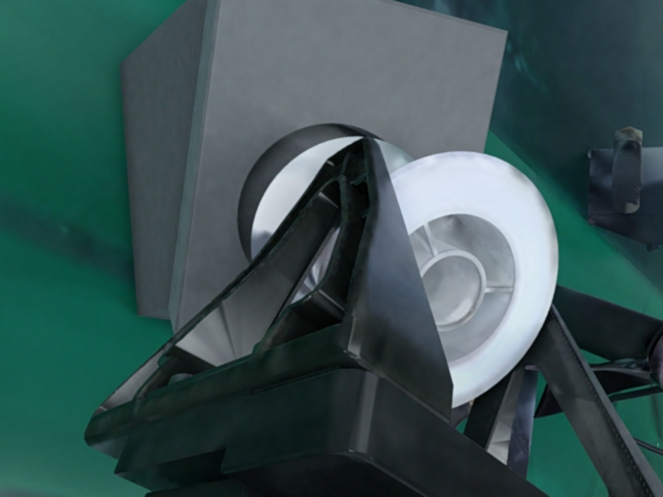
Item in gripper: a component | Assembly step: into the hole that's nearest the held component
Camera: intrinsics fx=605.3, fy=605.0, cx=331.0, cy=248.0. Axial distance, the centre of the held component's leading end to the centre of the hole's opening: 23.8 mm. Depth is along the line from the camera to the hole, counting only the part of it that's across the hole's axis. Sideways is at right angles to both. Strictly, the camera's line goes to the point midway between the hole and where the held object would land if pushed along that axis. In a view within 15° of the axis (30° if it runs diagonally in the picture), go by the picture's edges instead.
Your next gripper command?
Tilt the component's back end 7° closer to the camera, pivoting on its leading end. Shift the component 0.35 cm up in the image. Then slide it straight in.
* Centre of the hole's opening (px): (332, 217)
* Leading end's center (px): (350, 238)
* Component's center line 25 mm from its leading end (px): (387, 259)
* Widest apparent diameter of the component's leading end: 203 px
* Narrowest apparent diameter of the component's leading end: 179 px
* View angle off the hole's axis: 20°
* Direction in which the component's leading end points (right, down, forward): [-0.40, -0.26, 0.88]
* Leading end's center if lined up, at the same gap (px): (355, 228)
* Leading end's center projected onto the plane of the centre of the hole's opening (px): (327, 226)
